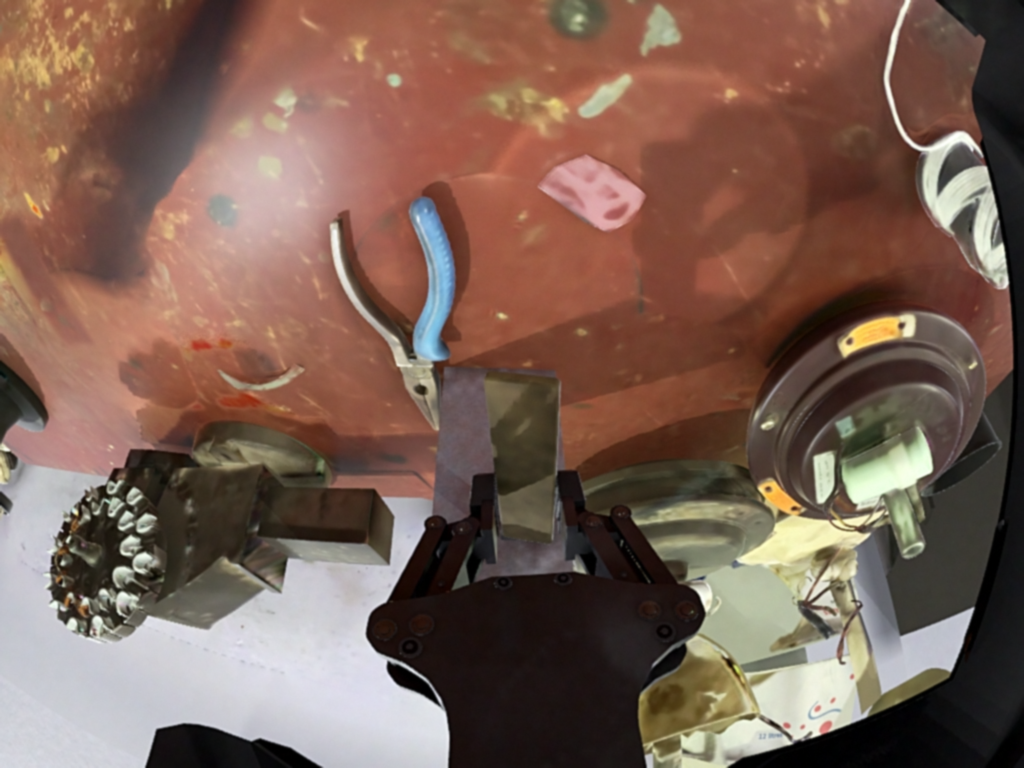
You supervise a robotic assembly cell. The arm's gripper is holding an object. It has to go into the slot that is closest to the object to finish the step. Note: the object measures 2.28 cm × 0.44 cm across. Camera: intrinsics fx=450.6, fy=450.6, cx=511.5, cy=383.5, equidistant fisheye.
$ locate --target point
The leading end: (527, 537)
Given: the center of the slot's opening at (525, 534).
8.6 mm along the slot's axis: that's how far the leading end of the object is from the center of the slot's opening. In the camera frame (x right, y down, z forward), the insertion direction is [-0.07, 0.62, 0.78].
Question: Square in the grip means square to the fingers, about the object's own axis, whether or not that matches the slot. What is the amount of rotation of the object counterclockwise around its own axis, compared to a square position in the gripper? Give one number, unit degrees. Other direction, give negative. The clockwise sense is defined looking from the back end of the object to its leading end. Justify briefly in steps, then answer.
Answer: Across its leading end, its midline runs from (503, 533) to (552, 541)
Square in the fingers, that would run from (502, 538) to (552, 535)
So it's rolled about 15° clockwise
=> -15

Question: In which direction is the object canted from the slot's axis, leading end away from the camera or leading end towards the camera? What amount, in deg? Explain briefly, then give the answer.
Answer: Leading end at (527, 537)
50 mm back along its center line: (525, 472)
If it were straight, that would be at (541, 491)
The difference has a component of 16.0 px away from the camera
At about 2.45 px/mm, that's 16.0 / 2.45 = 6.5 mm
Its back end leans asin(6.5 / 50) = 7° that way, so its leading end points towards the camera
=> towards, 7°

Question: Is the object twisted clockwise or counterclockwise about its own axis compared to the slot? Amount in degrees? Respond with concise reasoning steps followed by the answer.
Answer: Across its leading end, its midline runs from (503, 533) to (552, 541)
Matched to the slot, that would run from (502, 538) to (552, 535)
So it's rolled about 14° clockwise
=> clockwise, 14°

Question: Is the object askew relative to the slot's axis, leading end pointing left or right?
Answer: right

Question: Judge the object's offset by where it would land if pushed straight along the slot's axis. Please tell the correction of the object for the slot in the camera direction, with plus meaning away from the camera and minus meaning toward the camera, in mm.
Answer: +4.0 mm
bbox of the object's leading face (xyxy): [503, 530, 552, 544]
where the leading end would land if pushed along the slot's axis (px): (525, 543)
